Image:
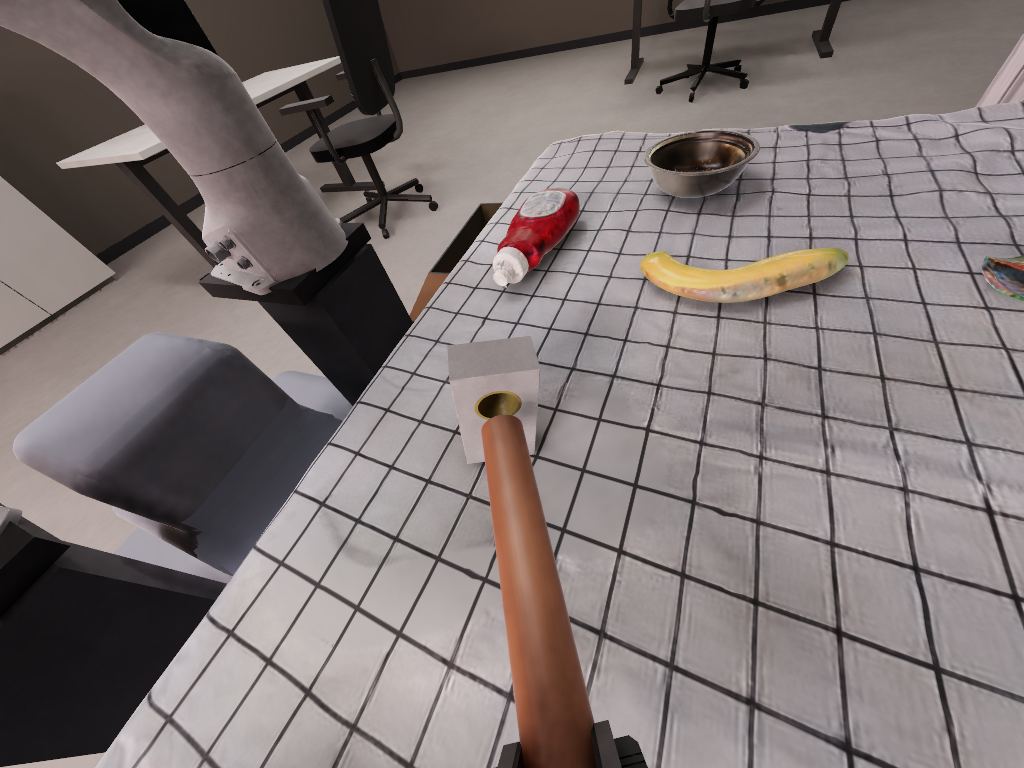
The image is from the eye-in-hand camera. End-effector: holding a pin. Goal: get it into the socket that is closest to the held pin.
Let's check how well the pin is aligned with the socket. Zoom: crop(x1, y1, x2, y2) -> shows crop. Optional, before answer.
crop(380, 370, 620, 610)
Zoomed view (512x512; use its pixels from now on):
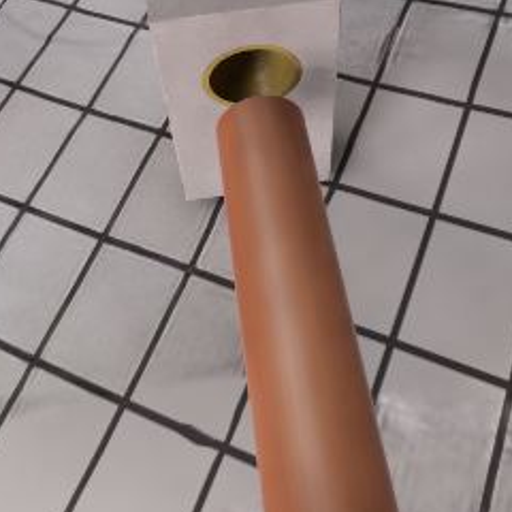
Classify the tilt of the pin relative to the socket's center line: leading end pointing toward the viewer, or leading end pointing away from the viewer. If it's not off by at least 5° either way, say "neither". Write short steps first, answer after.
If it were straight, the pin would be seen about 56° from end-on
It's seen about 49° from end-on
Its tail end leans 56 - 49 = 7° toward the viewer, so its leading end points away from the viewer
Answer: away
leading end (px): (259, 123)
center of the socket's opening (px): (252, 77)
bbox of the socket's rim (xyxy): [208, 49, 295, 103]
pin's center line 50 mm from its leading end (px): (288, 277)
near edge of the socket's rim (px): (247, 50)
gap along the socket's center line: 17.4 mm
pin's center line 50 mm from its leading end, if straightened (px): (287, 289)
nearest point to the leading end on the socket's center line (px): (260, 124)
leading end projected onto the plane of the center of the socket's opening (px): (251, 76)
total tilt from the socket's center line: 8°
